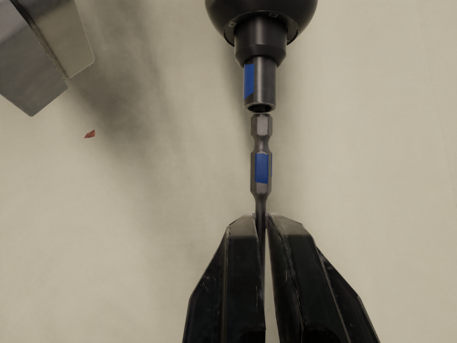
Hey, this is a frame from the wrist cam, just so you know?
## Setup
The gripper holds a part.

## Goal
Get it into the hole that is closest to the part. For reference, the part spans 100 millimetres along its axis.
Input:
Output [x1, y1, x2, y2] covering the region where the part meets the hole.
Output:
[220, 70, 330, 180]
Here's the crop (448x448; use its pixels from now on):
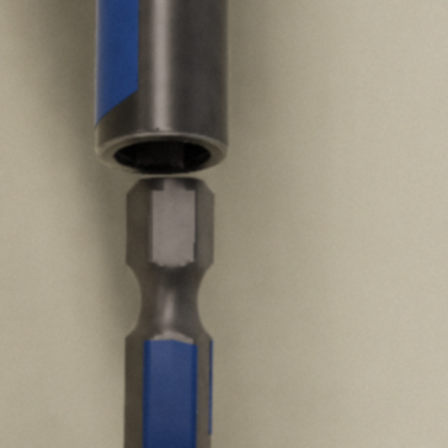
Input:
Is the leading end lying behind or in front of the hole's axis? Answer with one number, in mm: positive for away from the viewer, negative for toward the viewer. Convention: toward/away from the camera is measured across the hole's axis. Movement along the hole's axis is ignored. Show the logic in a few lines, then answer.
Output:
Leading end at (170, 179), hole at (162, 156)
Gap along the axis ≈ 0.5 mm
Pushed straight in, it lands at (170, 174)
Its miss has a component of 18.2 px away from the viewer
Scale that way ≈ 3.77 px/mm
Offset = 18.2 / 3.77 = 4.8 mm
Answer: 4.8
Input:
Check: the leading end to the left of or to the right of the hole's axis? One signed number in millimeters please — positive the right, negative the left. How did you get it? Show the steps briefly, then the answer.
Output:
Leading end at (170, 179), hole at (162, 156)
Gap along the axis ≈ 0.5 mm
Pushed straight in, it lands at (170, 174)
Its miss has a component of 8.2 px to the right
Scale that way ≈ 12.76 px/mm
Offset = 8.2 / 12.76 = 0.6 mm
Answer: 0.6
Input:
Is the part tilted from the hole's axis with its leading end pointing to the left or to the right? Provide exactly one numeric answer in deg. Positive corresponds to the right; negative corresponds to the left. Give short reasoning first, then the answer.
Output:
Leading end at (170, 179)
20 mm back along its center line: (167, 426)
If it were straight, that would be at (168, 426)
The difference has a component of 0.6 px to the left
At about 12.5 px/mm, that's 0.6 / 12.5 = 0.0 mm
Its tail end leans asin(0.0 / 20) = 0° that way
Answer: 0
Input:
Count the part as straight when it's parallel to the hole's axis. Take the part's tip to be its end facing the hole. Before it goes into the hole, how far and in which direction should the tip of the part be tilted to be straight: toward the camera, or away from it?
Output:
11° away from the camera
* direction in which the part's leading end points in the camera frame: [0.00, -1.00, -0.08]
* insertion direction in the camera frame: [0.02, -0.99, 0.10]
